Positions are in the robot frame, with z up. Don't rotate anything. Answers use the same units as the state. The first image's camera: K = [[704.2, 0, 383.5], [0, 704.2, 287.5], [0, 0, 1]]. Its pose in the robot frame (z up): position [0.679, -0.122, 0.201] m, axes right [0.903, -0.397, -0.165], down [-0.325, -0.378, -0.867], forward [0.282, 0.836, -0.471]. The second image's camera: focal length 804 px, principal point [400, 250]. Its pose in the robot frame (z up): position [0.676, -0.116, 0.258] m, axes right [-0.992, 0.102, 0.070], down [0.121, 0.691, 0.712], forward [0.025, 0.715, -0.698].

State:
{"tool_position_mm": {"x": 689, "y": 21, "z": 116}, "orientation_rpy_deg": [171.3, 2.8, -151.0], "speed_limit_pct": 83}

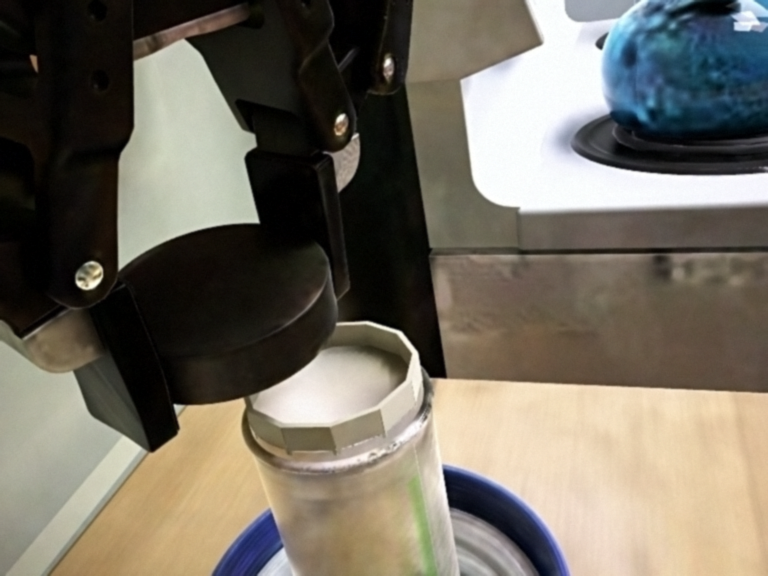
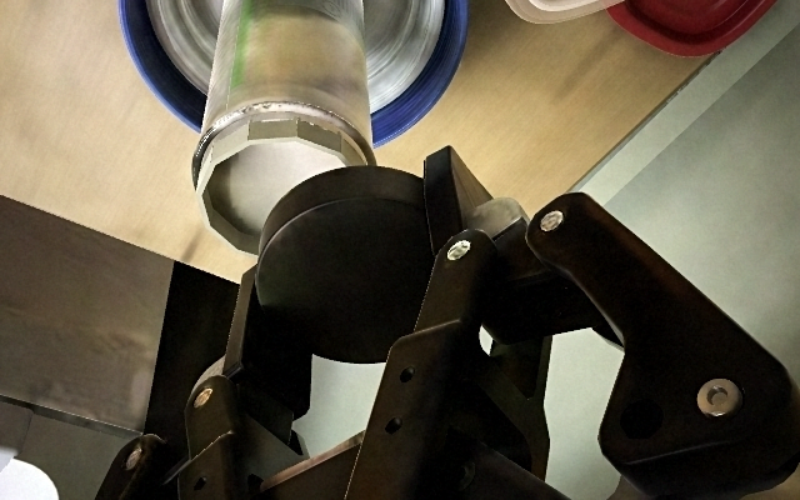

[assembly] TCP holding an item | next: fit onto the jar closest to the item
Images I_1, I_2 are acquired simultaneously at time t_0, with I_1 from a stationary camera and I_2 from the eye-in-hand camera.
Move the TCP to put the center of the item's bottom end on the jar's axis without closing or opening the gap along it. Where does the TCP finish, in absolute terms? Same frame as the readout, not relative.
{"x": 709, "y": 20, "z": 116}

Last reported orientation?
[171.3, 2.8, -151.0]
